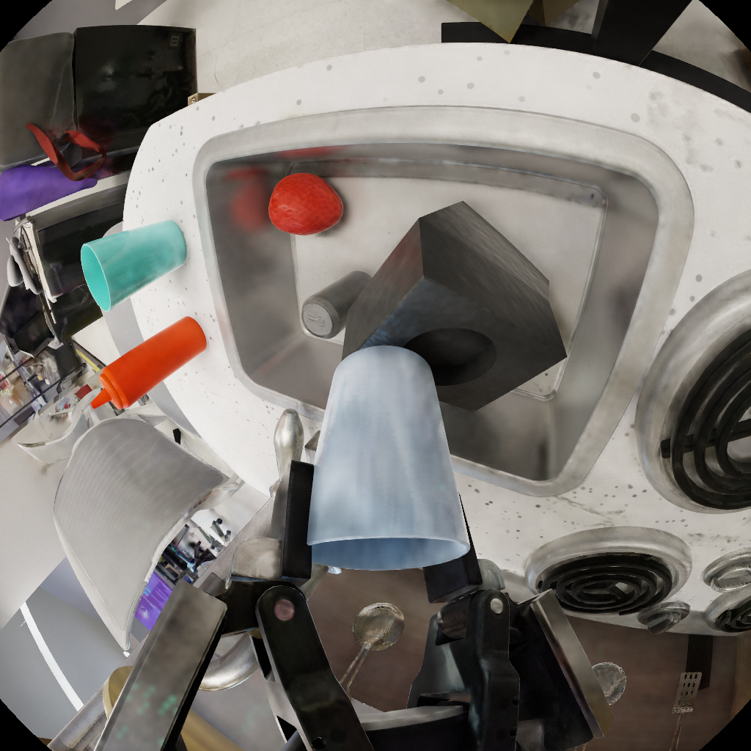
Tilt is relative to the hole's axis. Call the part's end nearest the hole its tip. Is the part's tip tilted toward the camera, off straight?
No.

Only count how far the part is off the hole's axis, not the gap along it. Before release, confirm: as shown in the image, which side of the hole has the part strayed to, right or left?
Left

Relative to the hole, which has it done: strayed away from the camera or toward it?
toward

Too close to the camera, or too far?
Too close.

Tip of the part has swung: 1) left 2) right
1

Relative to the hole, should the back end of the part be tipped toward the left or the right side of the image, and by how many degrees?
Toward the left side, 4.6 degrees

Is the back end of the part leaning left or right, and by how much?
Right, 4.6°
